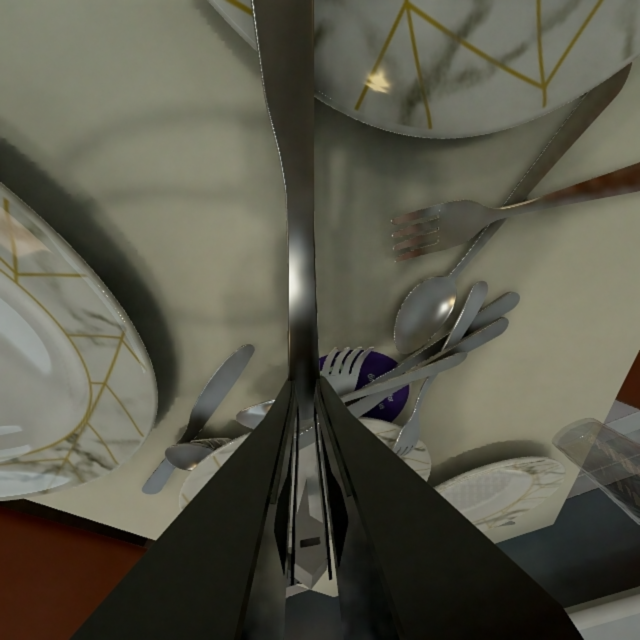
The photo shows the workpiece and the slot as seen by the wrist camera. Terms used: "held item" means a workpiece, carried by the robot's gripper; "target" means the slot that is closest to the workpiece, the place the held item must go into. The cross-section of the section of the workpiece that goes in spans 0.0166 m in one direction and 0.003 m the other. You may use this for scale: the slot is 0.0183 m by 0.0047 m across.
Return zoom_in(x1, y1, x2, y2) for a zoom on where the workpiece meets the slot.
zoom_in(100, 310, 410, 620)
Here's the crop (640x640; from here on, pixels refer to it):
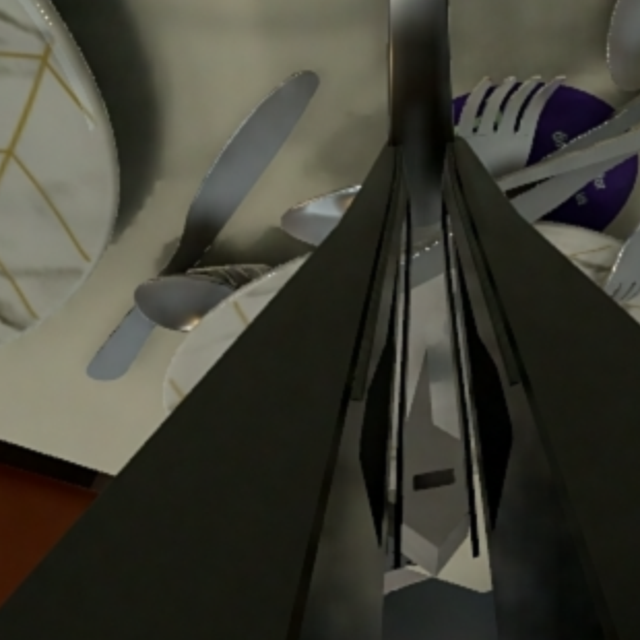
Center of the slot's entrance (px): (434, 479)
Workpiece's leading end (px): (424, 222)
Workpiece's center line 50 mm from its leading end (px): (417, 47)
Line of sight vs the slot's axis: 14°
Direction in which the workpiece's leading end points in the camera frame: [0.00, 0.94, 0.35]
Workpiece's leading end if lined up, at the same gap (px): (447, 242)
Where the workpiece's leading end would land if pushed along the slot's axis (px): (420, 460)

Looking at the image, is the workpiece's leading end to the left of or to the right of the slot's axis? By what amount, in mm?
Left, 6.2 mm

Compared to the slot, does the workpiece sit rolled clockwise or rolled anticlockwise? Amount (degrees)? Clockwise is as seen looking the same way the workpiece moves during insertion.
0°

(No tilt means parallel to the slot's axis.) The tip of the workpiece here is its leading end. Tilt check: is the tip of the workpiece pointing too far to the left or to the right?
right

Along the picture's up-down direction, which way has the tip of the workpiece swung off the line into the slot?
Downward

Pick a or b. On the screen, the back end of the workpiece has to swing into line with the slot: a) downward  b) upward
a

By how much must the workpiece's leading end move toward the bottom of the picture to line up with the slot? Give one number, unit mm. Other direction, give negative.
5.3
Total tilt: 6°
